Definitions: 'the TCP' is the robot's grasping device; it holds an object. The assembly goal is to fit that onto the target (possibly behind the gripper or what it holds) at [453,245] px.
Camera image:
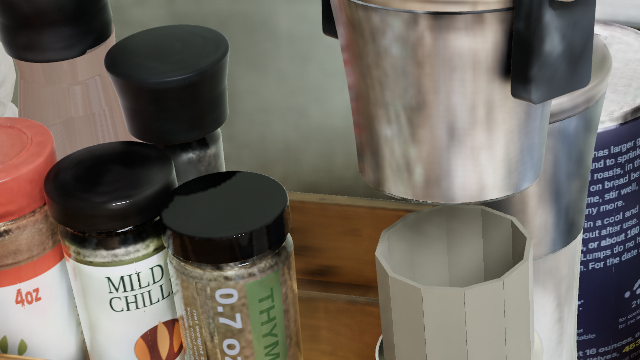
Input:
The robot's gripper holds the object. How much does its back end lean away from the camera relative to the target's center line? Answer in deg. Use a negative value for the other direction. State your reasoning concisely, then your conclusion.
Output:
Leading end at (450, 167)
30 mm back along its center line: (450, 59)
If it were straight, that would be at (444, 65)
The difference has a component of 6.7 px further from the camera
At about 1.75 px/mm, that's 6.7 / 1.75 = 3.8 mm
Its back end leans asin(3.8 / 30) = 7° that way, so its leading end points nearer to the camera
=> 7
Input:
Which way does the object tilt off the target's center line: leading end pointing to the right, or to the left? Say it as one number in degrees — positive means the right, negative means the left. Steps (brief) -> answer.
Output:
Leading end at (450, 167)
30 mm back along its center line: (450, 59)
If it were straight, that would be at (444, 65)
The difference has a component of 6.2 px to the right
At about 3.94 px/mm, that's 6.2 / 3.94 = 1.6 mm
Its back end leans asin(1.6 / 30) = 3° that way, so its leading end points to the left
=> -3
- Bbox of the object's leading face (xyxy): [358, 133, 542, 205]
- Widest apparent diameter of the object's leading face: 184 px
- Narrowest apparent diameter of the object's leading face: 72 px
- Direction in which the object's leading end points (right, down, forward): [0.03, 0.92, 0.40]
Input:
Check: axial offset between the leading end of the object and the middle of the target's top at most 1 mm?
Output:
No
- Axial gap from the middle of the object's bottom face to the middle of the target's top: 25.0 mm
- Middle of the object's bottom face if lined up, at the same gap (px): (449, 166)
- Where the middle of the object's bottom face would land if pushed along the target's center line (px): (454, 246)
